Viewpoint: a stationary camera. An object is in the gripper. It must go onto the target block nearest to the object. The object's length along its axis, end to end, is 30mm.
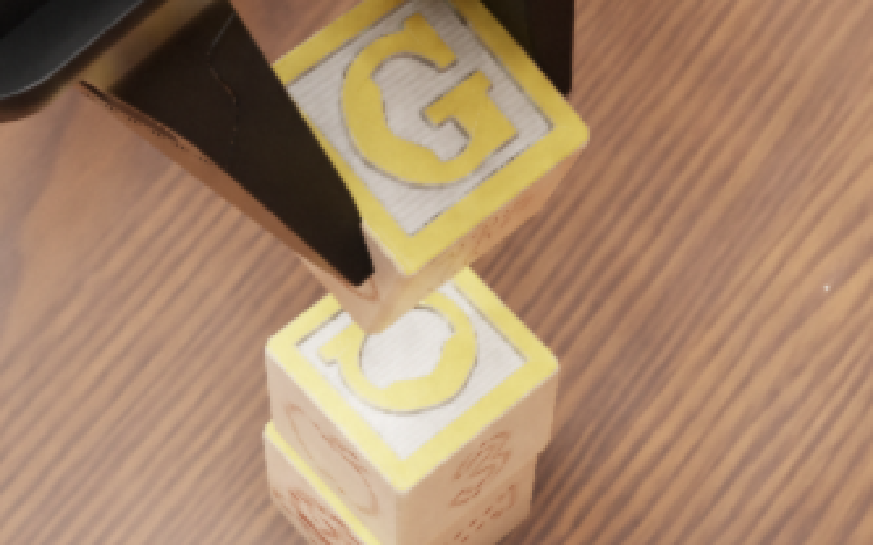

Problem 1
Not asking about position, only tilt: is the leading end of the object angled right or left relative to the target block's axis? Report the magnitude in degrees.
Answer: Left, 9°
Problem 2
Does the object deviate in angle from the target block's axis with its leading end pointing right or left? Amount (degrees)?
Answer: Left, 9°
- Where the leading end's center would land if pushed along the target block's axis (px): (385,295)
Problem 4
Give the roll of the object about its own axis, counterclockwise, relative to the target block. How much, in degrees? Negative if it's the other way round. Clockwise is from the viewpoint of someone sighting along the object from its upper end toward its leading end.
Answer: 0
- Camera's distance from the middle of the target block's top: 35.5 cm
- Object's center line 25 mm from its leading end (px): (416,123)
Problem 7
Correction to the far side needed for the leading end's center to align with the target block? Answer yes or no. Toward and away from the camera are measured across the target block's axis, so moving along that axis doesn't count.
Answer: No
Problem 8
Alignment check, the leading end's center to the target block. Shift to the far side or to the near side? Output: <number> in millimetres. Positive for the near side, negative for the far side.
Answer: 9
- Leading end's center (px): (384,185)
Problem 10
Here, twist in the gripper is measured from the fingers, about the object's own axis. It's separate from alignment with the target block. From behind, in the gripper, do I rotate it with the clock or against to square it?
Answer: against
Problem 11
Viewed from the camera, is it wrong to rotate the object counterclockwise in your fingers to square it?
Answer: No
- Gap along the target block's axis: 34 mm
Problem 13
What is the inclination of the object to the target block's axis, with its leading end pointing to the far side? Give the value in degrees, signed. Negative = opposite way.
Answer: 10
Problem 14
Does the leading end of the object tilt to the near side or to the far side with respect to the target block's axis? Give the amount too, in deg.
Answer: Far side, 10°
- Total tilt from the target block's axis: 13°
